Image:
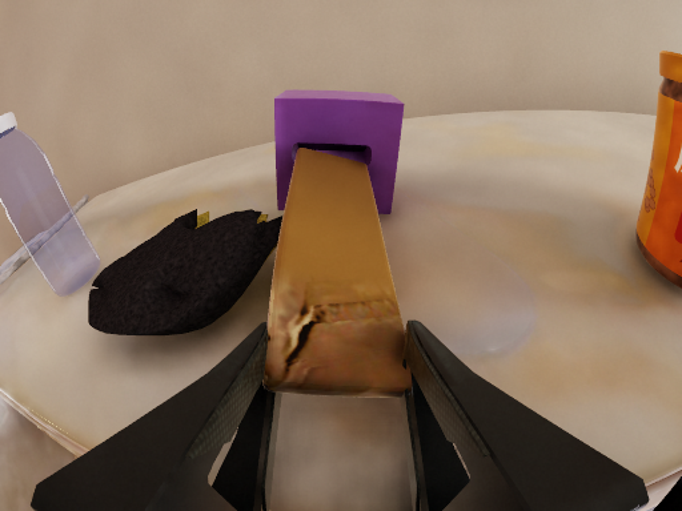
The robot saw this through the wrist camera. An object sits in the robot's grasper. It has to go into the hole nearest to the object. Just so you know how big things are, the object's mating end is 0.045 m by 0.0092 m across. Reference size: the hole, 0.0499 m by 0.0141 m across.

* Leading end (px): (331, 159)
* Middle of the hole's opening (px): (331, 154)
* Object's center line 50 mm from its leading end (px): (333, 202)
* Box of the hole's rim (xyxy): [291, 142, 372, 166]
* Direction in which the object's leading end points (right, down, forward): [-0.04, -0.67, 0.74]
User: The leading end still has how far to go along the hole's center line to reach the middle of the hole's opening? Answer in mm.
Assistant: Unclear from this far: about 0 to 11 mm. A closer look would help.
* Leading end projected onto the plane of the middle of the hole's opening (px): (331, 158)
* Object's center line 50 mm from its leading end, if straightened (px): (330, 191)
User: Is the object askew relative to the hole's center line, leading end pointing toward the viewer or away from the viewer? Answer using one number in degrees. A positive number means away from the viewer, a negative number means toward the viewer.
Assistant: -7
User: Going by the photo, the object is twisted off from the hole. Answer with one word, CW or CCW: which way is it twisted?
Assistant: CW
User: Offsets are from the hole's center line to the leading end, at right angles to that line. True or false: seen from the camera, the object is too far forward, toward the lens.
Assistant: False
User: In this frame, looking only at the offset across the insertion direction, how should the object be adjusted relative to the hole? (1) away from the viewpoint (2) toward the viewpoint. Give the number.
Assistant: 2
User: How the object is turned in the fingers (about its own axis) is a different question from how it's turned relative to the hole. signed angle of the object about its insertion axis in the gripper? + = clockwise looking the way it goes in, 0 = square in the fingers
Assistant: +17°
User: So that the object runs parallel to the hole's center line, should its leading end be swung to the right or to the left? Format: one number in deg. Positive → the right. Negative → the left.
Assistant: 2
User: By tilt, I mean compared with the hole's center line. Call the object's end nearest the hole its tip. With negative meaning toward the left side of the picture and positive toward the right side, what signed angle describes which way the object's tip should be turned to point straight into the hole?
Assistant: +2°
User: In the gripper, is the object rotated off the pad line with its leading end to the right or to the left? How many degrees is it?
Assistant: Left, 2°
